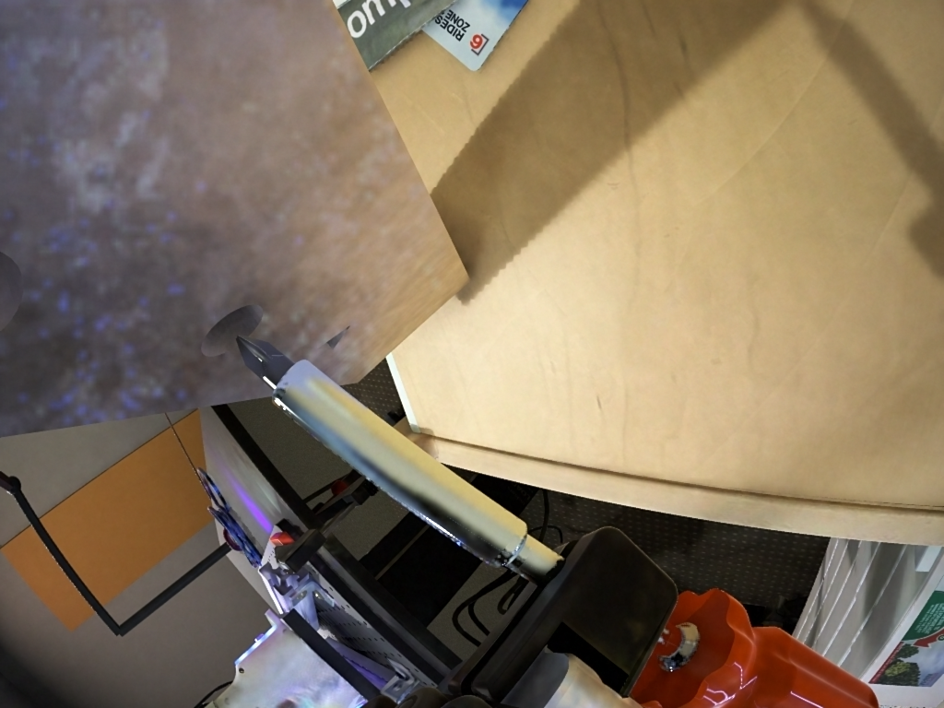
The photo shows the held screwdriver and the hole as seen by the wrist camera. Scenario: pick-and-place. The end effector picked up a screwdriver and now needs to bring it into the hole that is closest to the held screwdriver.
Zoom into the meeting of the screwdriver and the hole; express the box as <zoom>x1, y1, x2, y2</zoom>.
<zoom>150, 240, 410, 500</zoom>
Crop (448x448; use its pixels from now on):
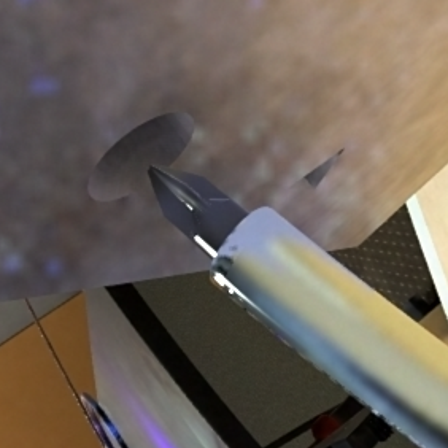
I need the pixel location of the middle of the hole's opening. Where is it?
(142, 157)
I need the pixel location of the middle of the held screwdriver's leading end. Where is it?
(151, 167)
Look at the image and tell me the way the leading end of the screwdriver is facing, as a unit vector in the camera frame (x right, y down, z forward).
[-0.80, -0.60, 0.00]
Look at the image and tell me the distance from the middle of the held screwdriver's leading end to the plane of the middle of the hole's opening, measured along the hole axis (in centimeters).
0.16
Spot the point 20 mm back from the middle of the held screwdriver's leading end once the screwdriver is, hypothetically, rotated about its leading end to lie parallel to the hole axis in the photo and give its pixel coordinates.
(264, 319)
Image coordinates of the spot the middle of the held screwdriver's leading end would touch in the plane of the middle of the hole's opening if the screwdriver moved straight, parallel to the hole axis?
(142, 155)
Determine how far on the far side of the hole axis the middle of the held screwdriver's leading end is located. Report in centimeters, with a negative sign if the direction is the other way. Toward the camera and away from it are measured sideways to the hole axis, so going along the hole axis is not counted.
-0.03
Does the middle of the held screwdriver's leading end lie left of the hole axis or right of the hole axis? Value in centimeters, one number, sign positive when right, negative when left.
0.02
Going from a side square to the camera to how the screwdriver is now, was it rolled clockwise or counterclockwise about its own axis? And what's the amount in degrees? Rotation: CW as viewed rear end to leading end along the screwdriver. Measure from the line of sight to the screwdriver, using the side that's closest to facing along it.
30 deg counterclockwise
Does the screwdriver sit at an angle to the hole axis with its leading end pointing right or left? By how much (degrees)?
12 deg left
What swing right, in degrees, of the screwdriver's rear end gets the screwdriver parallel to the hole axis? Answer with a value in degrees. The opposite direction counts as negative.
-12
